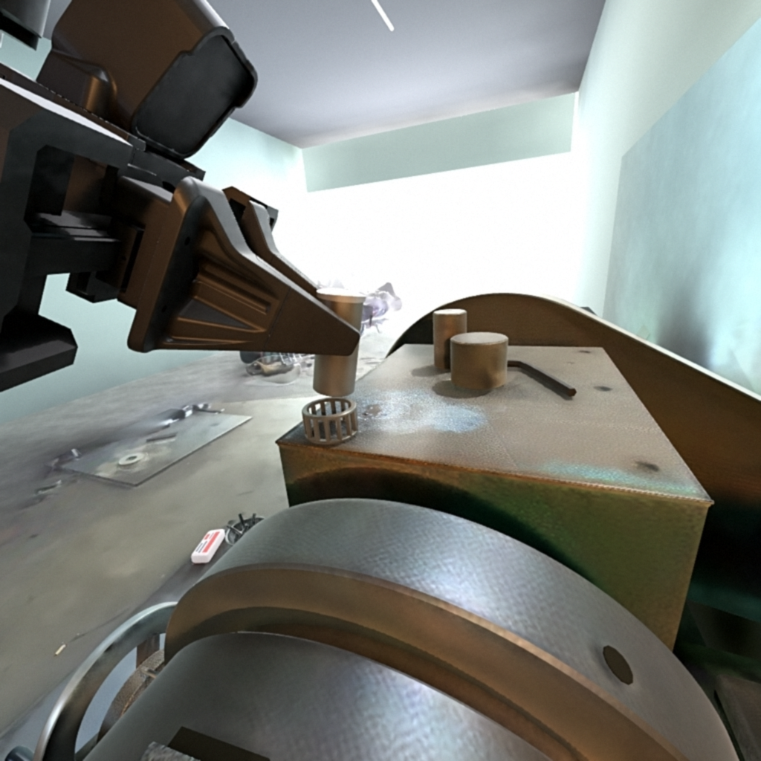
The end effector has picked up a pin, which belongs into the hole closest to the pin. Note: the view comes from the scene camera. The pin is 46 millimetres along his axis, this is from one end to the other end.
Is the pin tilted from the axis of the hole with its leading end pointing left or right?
Left
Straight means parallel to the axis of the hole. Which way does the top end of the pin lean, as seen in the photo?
Right
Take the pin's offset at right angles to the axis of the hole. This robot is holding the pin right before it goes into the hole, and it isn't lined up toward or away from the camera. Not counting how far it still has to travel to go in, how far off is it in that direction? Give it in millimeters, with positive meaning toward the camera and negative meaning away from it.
-9.7 mm
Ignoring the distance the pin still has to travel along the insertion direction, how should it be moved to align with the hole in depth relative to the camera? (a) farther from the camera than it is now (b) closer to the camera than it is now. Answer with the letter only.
b
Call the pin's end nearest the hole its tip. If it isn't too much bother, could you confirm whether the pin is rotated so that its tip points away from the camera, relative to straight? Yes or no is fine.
Yes
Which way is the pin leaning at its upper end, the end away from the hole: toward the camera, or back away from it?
Toward the camera
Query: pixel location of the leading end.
(333, 389)
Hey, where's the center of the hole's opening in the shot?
(329, 406)
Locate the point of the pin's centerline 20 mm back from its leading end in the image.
(337, 349)
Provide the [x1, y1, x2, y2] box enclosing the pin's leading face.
[312, 382, 354, 397]
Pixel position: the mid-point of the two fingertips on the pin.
(356, 340)
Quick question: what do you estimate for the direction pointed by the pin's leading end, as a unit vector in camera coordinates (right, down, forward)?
[-0.12, 0.94, 0.33]
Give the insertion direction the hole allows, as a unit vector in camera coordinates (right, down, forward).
[0.07, 0.95, 0.31]
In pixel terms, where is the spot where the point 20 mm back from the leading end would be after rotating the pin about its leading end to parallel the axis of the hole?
(328, 348)
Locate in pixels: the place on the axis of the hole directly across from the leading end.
(328, 397)
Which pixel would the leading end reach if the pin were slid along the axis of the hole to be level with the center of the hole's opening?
(334, 398)
